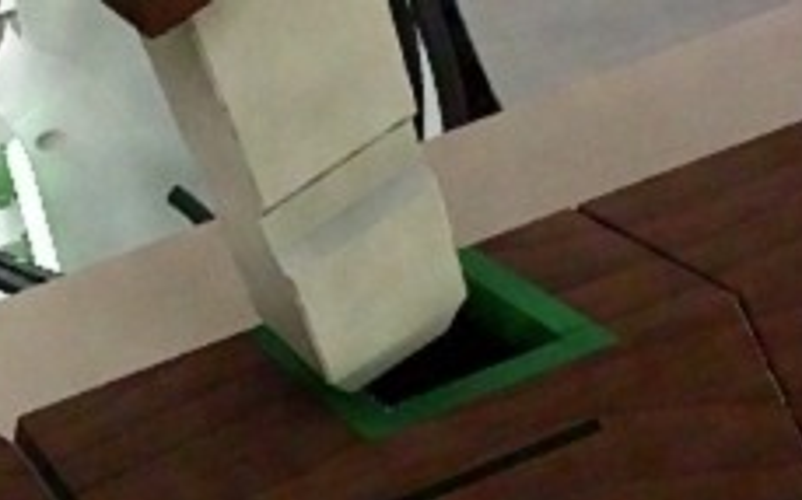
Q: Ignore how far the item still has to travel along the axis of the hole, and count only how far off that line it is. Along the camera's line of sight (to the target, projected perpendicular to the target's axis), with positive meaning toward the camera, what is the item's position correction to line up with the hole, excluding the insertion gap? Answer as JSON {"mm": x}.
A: {"mm": -2.3}
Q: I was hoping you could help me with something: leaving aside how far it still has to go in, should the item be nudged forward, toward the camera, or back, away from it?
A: back
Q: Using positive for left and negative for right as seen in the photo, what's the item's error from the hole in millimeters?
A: +4.0 mm
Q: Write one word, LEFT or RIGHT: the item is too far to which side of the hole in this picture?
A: LEFT
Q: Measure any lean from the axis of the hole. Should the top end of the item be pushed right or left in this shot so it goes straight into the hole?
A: Right.
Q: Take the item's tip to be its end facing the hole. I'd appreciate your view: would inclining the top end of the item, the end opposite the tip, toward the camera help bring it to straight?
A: No
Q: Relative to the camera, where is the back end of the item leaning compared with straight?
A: Toward the camera
